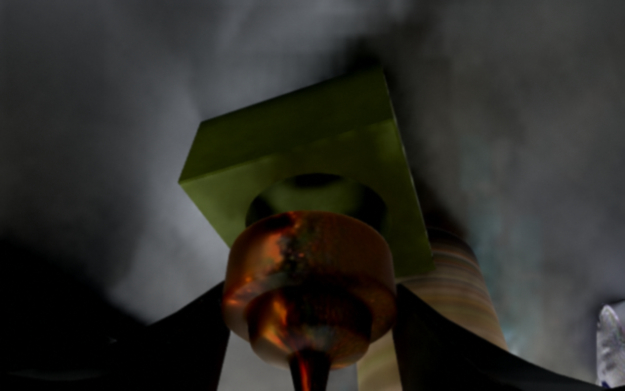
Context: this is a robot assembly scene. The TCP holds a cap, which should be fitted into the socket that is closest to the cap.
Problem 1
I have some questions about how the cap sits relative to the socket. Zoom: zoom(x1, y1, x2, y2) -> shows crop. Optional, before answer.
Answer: zoom(90, 31, 450, 391)
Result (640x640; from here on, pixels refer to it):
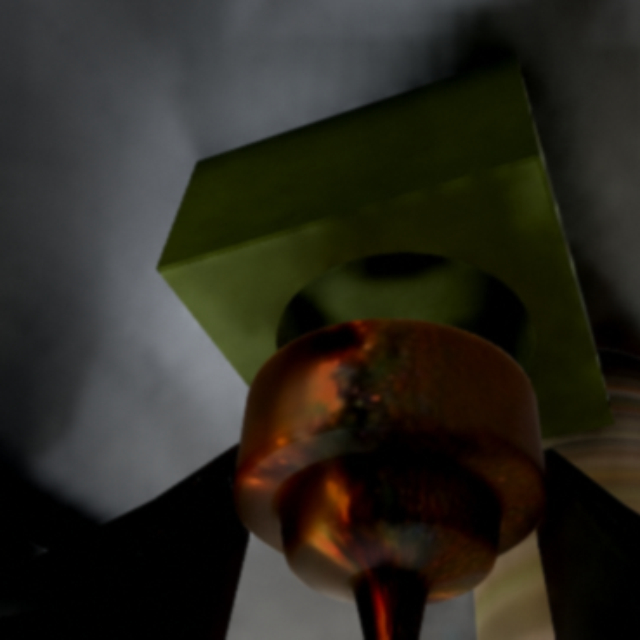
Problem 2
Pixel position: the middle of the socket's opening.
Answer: [405, 351]
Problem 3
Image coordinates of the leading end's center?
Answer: [391, 414]
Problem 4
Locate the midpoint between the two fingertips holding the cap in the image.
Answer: [393, 439]
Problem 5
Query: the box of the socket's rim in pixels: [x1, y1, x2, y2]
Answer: [275, 253, 535, 429]
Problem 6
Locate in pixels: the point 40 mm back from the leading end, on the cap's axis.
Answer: [388, 618]
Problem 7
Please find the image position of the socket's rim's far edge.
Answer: [403, 429]
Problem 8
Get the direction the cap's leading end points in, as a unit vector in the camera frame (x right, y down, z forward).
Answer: [0.01, -0.71, 0.71]
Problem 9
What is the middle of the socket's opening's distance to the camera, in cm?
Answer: 16.8 cm
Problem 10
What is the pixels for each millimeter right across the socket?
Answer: 4.4
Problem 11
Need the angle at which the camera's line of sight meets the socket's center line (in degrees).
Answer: 48°
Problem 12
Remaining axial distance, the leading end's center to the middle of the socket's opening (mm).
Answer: 22.2 mm
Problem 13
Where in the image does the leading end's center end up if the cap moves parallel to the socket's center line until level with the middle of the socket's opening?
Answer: [393, 333]
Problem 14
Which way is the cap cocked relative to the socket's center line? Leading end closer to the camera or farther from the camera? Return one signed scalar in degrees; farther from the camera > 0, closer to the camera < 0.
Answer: -2
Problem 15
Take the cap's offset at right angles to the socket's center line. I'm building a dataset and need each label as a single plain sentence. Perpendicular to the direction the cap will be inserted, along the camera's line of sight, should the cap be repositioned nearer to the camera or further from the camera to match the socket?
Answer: It should be repositioned further from the camera.
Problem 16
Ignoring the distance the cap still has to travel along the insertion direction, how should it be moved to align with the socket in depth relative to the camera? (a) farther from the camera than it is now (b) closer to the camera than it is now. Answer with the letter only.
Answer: a
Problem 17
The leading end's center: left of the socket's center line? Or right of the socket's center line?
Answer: Left
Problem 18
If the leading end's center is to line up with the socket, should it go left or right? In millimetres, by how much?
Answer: Right, 2.7 mm
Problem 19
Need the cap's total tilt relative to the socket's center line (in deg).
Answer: 2°
